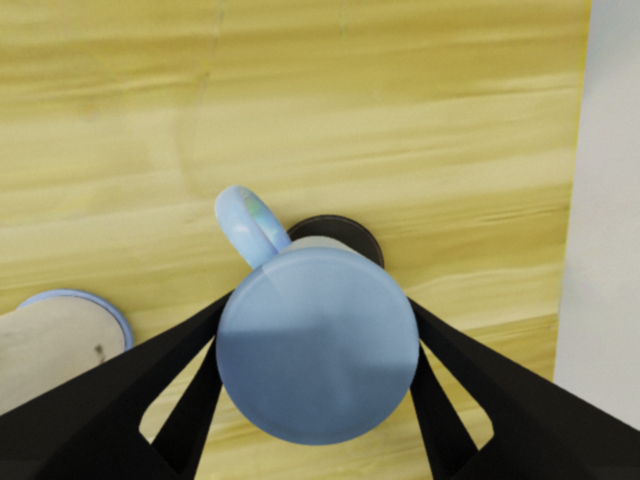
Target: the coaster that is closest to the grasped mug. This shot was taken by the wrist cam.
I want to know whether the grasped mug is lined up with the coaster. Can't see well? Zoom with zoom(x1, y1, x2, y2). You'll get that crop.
zoom(220, 130, 570, 480)
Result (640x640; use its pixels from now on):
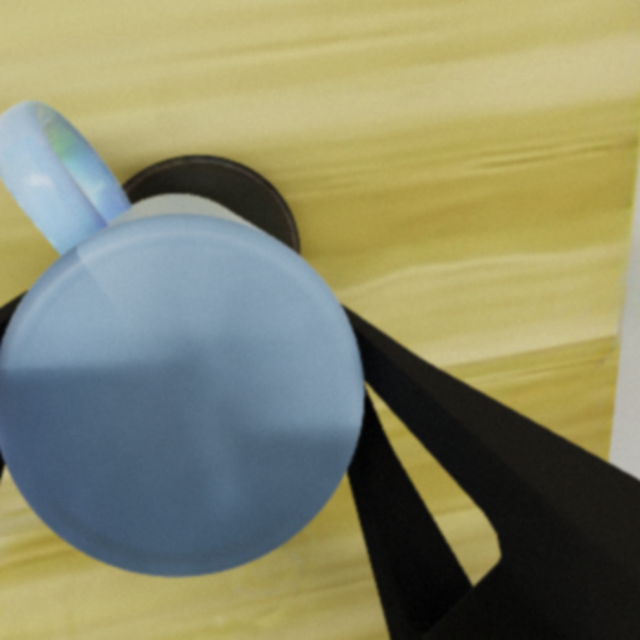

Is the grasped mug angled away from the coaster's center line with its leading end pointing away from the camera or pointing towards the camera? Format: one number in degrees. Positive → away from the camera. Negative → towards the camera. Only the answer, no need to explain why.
7.9

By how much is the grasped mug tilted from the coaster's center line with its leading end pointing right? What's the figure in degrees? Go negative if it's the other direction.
1.8

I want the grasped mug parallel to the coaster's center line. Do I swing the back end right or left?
Right

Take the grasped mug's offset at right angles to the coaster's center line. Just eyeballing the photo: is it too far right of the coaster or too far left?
It's too far left.

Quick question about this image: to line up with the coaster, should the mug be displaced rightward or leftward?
It should be displaced rightward.
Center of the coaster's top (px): x=197, y=262
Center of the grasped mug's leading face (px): x=176, y=284
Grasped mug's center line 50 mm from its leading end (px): x=178, y=327
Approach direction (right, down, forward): [-0.09, -0.18, 0.98]

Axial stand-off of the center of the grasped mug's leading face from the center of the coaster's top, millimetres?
Hard to tell from this far: probably 9 to 30 mm. A closer look would settle it.
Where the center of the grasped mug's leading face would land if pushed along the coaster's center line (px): x=172, y=264
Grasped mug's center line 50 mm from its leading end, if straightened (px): x=188, y=346
